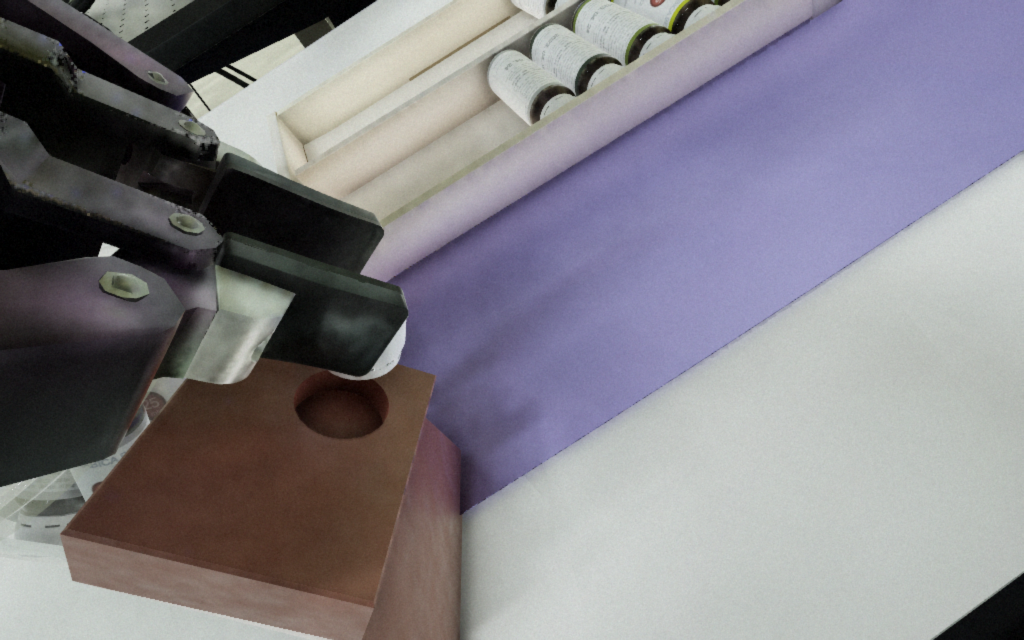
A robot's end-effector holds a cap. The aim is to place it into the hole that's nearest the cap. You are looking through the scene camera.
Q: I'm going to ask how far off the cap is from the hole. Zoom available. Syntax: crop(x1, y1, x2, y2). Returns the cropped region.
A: crop(230, 270, 450, 490)
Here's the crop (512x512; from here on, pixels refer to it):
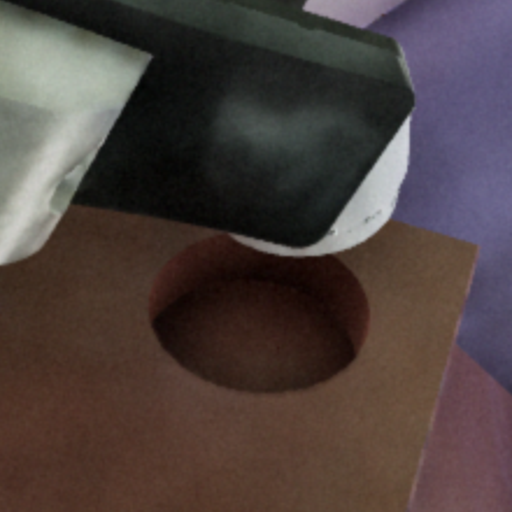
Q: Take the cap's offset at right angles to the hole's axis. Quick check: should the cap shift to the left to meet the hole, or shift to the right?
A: It should shift to the left.
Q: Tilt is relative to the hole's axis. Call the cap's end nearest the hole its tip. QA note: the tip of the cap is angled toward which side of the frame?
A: Right
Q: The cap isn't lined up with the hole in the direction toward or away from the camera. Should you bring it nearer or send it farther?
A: Nearer
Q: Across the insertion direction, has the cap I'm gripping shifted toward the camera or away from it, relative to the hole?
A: It has shifted away from the camera.
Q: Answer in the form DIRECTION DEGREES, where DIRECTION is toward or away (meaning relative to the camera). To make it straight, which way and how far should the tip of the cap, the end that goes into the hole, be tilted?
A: toward 3
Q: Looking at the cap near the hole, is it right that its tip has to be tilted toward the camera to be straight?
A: Yes
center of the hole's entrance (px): [262, 307]
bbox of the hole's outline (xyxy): [148, 231, 370, 393]
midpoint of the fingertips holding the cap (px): [332, 59]
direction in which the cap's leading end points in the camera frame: [-0.20, 0.75, 0.63]
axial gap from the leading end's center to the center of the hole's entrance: 9.8 mm
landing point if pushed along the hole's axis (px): [287, 249]
